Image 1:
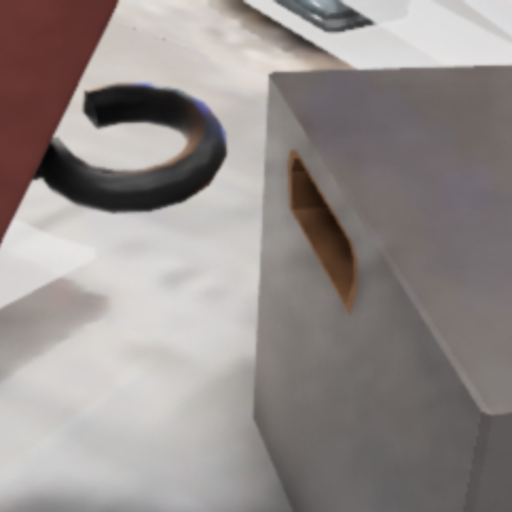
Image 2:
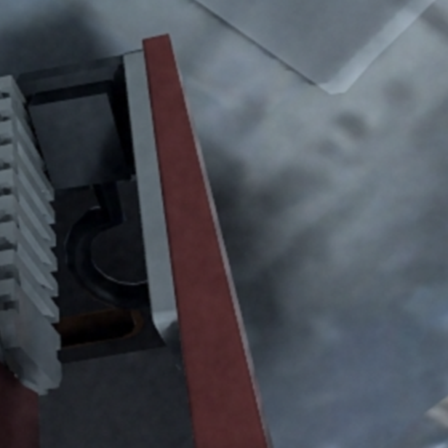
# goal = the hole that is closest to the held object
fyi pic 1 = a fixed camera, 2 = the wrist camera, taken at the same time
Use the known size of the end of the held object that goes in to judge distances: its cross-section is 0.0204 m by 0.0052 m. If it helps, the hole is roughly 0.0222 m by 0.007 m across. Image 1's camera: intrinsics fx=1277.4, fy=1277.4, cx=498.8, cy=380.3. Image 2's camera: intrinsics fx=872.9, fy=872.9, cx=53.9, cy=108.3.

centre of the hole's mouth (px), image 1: [320, 226]
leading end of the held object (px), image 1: [225, 131]
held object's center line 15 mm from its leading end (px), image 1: [83, 152]
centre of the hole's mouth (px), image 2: [75, 330]
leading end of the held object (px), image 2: [140, 307]
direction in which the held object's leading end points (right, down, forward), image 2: [0.27, 0.89, 0.36]
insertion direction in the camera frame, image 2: [0.29, 0.84, 0.46]
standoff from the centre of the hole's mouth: 6.8 mm
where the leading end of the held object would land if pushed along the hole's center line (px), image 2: [150, 337]
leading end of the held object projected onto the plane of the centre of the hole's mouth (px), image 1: [287, 128]
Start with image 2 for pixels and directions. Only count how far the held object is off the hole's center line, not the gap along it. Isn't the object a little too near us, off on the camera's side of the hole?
Yes
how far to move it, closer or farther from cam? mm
farther, 7.9 mm
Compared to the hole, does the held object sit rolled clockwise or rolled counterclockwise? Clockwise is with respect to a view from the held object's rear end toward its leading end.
clockwise
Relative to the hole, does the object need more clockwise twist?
No.
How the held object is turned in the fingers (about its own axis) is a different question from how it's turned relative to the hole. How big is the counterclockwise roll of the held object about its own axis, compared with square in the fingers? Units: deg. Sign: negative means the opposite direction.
-6
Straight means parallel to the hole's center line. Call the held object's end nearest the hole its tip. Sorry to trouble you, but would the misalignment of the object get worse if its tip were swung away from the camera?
No
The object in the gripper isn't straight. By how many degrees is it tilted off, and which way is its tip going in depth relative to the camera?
6°, tip toward the camera
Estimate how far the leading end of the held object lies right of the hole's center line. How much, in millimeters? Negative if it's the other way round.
11.9
